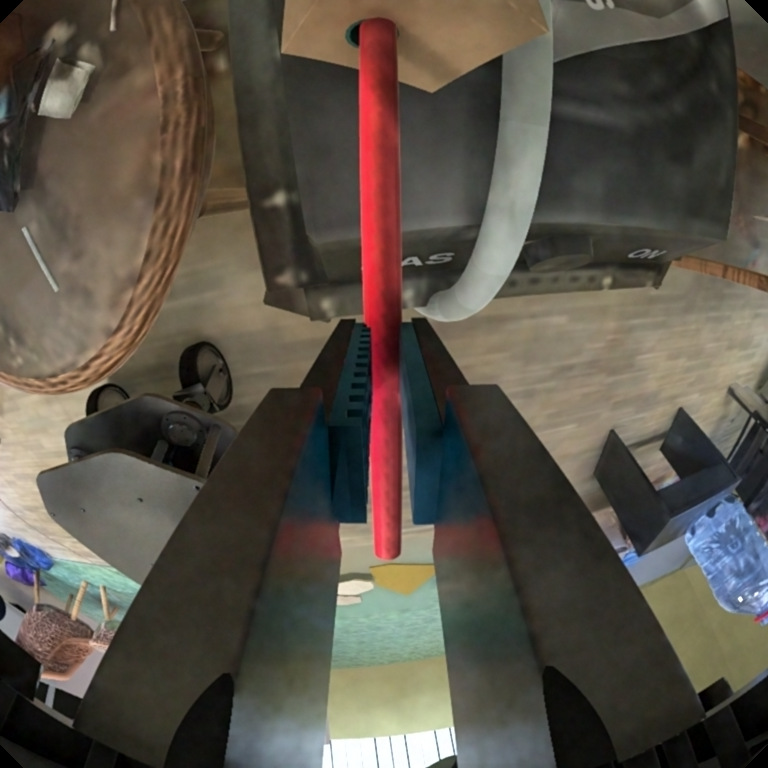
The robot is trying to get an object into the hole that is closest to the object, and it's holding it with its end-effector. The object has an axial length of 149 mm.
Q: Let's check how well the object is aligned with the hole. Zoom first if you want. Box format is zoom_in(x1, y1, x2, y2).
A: zoom_in(290, 0, 450, 160)
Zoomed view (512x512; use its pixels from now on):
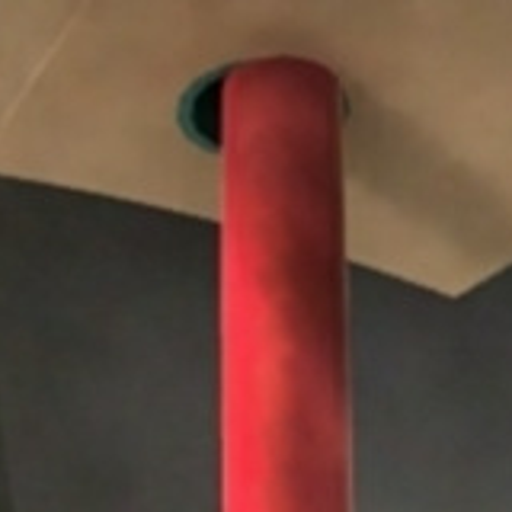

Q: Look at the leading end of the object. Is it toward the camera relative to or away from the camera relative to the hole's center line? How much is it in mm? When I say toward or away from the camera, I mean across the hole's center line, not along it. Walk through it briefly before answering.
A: Leading end at (282, 90), hole at (262, 112)
Gap along the axis ≈ 0.5 mm
Pushed straight in, it lands at (282, 86)
Its miss has a component of 24.3 px toward the camera
Scale that way ≈ 6.82 px/mm
Offset = 24.3 / 6.82 = 3.6 mm
Answer: Toward, 3.6 mm

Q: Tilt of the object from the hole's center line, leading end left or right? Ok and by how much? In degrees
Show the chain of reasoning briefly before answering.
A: Leading end at (282, 90)
30 mm back along its center line: (287, 358)
If it were straight, that would be at (302, 354)
The difference has a component of 14.7 px left
At about 13.2 px/mm, that's 14.7 / 13.2 = 1.1 mm
Its rear end leans asin(1.1 / 30) = 2° that way, so its leading end points right
Answer: Right, 2°
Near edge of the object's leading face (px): (280, 55)
